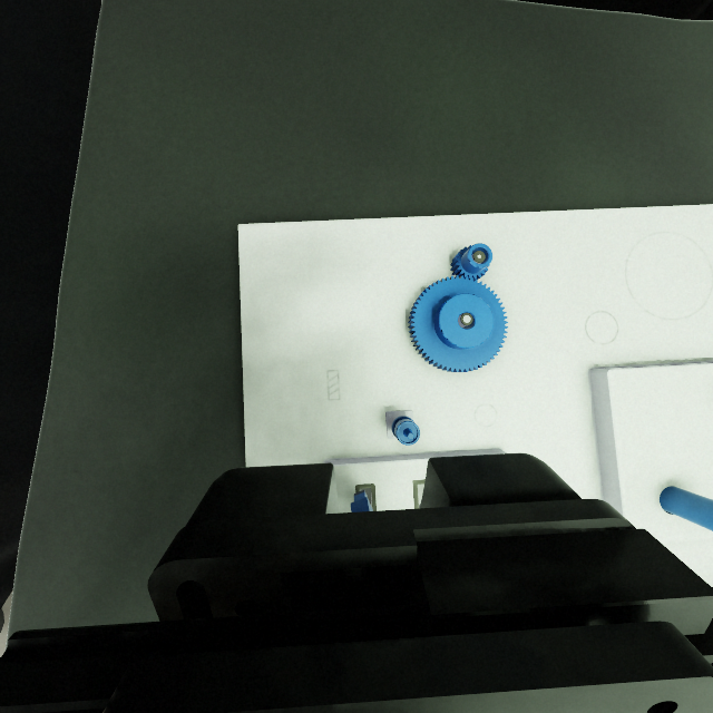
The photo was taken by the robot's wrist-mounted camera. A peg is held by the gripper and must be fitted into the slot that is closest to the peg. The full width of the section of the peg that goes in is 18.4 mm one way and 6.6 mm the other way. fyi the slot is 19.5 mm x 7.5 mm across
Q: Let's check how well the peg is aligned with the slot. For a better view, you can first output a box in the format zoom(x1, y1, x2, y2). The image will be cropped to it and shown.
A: zoom(280, 450, 400, 570)
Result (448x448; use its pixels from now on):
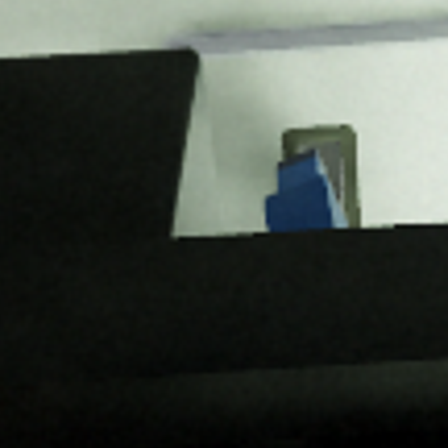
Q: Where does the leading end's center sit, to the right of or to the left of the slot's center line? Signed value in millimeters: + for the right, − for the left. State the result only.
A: -0.8
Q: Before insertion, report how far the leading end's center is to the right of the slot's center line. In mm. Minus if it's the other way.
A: -0.8
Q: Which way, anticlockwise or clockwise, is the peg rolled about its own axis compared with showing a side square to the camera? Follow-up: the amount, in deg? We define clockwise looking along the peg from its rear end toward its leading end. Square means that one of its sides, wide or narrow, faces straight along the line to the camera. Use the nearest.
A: Anticlockwise, 18 deg
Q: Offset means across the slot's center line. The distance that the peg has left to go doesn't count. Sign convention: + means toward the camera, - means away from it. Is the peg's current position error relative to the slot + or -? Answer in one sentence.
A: The error is +.
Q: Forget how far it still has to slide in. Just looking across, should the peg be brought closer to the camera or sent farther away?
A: farther away
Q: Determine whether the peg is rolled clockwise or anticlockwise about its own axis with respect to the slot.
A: Anticlockwise
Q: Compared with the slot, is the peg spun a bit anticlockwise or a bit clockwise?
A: anticlockwise
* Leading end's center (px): (318, 208)
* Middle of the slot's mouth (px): (322, 202)
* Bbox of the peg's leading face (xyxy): [275, 147, 360, 268]
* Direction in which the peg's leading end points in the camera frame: [-0.02, -0.09, 1.00]
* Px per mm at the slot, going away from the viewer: 6.3
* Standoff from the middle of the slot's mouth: 11.8 mm
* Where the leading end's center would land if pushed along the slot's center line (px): (314, 173)
